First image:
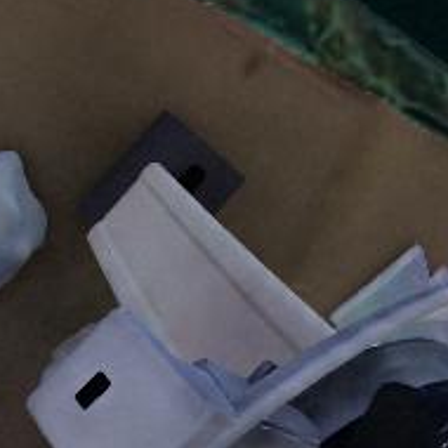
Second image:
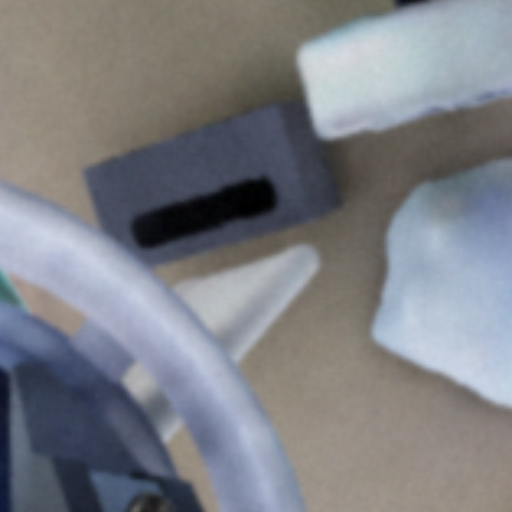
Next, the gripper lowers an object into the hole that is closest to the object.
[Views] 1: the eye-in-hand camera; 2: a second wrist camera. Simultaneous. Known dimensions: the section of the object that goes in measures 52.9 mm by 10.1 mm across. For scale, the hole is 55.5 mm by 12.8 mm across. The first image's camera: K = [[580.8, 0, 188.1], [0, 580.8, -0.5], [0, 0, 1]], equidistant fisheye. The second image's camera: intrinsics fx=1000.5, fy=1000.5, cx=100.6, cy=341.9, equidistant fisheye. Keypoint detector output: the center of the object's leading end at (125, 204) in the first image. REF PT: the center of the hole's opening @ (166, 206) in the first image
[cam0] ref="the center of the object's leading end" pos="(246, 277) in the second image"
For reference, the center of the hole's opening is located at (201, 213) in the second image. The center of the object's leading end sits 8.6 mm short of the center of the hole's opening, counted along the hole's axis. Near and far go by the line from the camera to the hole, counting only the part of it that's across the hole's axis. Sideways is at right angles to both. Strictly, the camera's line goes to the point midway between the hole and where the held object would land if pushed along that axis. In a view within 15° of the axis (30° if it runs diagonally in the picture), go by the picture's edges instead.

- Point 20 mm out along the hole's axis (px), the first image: (182, 223)
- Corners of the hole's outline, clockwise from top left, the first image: (194, 161), (209, 174), (139, 249), (123, 238)
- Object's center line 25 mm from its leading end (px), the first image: (140, 225)
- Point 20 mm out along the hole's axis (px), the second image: (182, 219)
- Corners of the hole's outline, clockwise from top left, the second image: (127, 218), (269, 172), (280, 208), (138, 251)
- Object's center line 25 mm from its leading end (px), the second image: (225, 295)
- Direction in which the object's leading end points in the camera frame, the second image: [0.39, -0.29, 0.87]
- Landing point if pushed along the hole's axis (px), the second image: (253, 273)
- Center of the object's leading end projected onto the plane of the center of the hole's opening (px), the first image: (119, 197)
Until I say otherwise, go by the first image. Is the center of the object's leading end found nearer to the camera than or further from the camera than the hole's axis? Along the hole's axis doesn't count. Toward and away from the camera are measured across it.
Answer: Nearer
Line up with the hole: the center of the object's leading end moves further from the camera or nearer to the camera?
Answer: Further
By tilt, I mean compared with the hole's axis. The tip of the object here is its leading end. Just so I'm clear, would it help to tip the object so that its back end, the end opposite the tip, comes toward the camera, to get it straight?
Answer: No
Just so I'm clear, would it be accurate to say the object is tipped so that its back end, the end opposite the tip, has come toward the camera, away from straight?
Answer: Yes
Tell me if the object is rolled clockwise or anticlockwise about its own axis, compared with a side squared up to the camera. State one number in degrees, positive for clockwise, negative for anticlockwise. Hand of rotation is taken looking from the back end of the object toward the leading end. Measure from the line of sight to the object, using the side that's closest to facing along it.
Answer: -17
